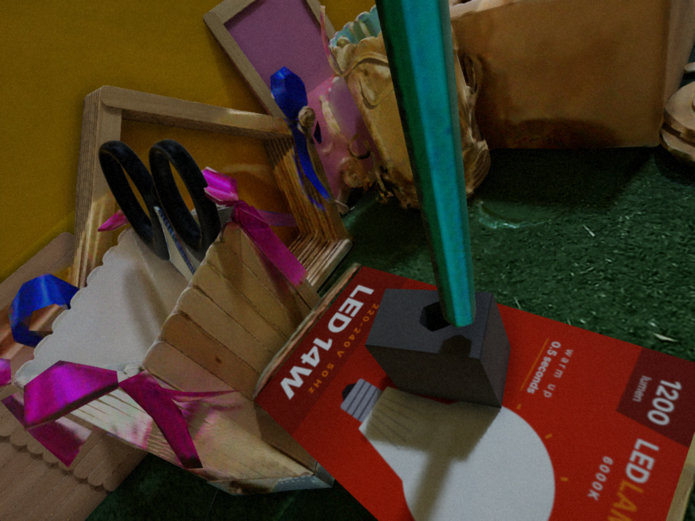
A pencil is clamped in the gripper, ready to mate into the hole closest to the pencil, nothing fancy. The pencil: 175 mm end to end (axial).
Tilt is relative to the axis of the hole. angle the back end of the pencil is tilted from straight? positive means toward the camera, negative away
+7.3°

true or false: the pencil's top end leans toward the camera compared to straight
true

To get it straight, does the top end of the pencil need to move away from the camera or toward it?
Away

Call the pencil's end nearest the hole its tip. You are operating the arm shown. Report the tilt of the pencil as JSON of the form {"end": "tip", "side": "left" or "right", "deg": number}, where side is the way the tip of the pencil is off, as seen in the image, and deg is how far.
{"end": "tip", "side": "left", "deg": 7.2}

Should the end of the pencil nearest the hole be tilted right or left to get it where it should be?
right

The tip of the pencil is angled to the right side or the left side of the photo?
It is angled to the left side.

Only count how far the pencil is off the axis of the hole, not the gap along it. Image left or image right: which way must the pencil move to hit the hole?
Image left

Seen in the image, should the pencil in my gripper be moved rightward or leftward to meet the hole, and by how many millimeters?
Leftward, 5 mm

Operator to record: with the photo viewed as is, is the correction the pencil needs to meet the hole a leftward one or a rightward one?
Leftward

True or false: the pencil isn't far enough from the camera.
True
